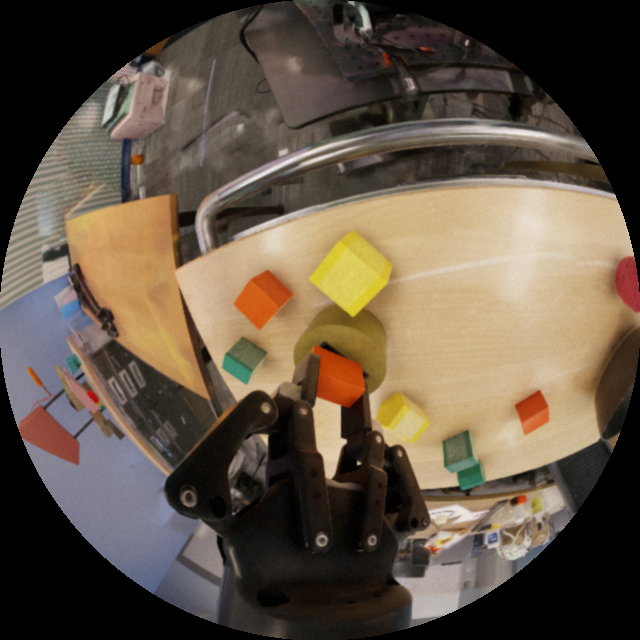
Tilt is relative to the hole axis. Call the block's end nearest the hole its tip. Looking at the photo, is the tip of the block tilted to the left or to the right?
To the left.
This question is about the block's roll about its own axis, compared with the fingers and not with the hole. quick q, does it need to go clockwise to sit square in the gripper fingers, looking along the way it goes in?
yes
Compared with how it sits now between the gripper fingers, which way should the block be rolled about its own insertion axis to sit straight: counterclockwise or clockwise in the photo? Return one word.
clockwise
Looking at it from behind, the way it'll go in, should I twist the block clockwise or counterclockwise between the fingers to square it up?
clockwise
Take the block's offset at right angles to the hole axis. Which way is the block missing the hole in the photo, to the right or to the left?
It's missing it to the left.
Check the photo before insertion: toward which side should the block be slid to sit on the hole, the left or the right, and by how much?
The right, 5 mm
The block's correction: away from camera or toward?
Away from the camera.
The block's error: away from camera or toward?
Toward the camera.
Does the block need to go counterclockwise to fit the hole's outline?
No
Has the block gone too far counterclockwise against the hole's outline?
Yes
